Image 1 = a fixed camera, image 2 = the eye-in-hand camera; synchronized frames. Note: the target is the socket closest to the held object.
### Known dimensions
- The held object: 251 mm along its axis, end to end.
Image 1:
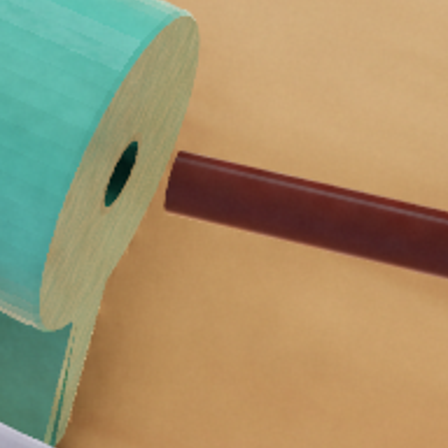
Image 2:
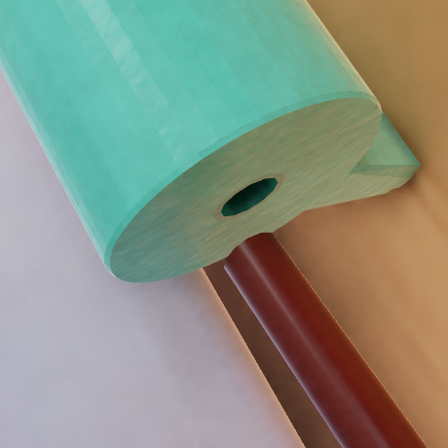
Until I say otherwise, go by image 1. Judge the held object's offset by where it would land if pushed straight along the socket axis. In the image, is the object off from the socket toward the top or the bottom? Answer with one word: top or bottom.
top
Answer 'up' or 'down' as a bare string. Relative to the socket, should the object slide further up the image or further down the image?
down
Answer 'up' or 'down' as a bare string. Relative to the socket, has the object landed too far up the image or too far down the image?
up
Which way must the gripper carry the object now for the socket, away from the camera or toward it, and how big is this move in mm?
Away from the camera, 3.3 mm.
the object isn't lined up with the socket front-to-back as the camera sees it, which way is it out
forward, toward the camera
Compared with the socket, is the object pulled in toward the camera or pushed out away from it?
Pulled in
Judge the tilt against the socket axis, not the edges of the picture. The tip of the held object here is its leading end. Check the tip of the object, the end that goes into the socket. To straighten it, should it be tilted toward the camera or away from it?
Away from it
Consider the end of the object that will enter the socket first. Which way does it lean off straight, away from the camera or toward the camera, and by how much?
Toward the camera, 2°
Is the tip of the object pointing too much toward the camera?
Yes
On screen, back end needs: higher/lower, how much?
Lower, 11°
